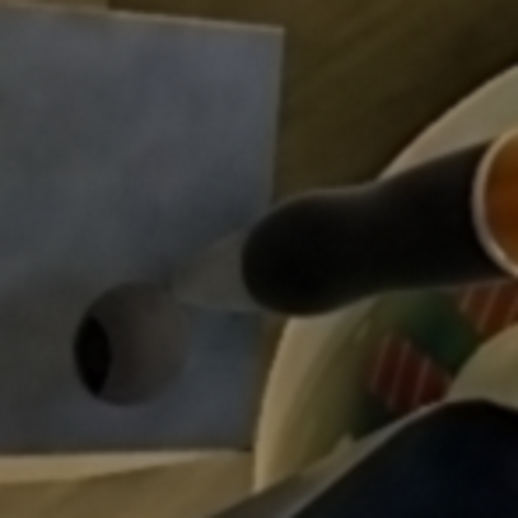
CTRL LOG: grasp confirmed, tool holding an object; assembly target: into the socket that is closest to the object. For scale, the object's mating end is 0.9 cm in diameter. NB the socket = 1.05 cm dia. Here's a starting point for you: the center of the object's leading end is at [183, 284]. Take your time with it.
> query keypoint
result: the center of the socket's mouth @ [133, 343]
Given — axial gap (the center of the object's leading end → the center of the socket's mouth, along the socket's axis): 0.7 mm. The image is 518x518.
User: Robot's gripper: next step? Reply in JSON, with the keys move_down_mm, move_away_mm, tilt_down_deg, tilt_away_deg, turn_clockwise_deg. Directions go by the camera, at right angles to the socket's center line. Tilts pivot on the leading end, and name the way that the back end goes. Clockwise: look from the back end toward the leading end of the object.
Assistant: {"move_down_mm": 3.8, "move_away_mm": -4.9, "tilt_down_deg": -1, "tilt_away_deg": -5, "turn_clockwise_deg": 0}
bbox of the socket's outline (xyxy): [73, 281, 190, 407]
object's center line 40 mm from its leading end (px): [440, 223]
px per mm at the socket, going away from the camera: 11.5
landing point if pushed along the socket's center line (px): [180, 285]
